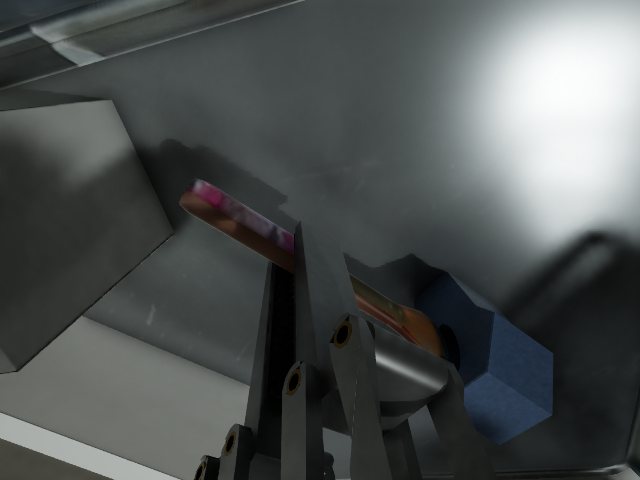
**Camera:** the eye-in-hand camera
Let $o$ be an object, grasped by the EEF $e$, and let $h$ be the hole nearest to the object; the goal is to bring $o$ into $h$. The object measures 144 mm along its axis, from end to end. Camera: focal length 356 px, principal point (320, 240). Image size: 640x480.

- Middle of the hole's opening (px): (447, 347)
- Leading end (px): (443, 345)
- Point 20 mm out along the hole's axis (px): (418, 328)
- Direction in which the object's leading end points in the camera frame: [0.81, 0.51, 0.28]
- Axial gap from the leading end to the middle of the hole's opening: 0.003 m
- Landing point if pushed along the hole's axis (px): (447, 348)
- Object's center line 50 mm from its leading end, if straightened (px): (366, 294)
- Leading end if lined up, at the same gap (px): (443, 344)
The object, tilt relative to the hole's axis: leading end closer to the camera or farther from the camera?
Farther
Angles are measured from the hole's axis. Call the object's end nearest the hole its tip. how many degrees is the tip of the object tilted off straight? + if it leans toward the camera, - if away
-5°
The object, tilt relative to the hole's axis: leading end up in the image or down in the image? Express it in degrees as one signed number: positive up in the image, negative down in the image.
2
